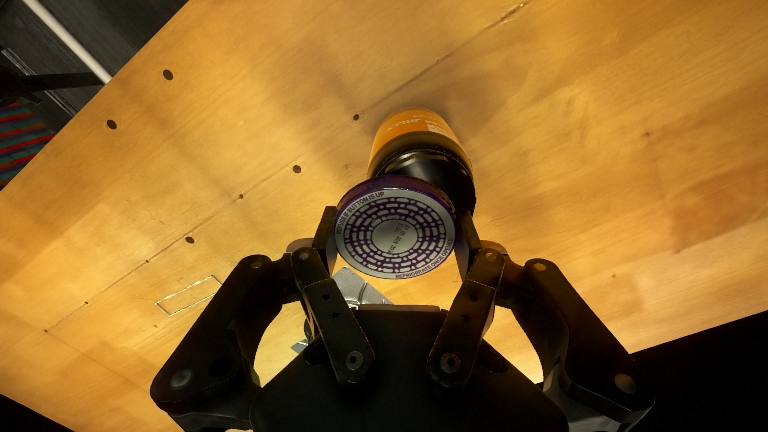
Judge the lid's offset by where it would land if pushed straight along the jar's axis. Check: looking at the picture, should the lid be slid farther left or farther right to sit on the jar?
Farther right

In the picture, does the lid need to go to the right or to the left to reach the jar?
It needs to go to the right.

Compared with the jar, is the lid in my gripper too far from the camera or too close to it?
It's too far from the camera.

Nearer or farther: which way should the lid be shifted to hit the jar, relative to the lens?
Nearer

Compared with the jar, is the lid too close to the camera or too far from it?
Too far

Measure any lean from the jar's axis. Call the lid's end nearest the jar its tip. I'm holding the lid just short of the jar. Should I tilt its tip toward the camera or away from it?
Away from the camera.

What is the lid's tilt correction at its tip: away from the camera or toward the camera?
The tip needs 9.7° away from the camera.
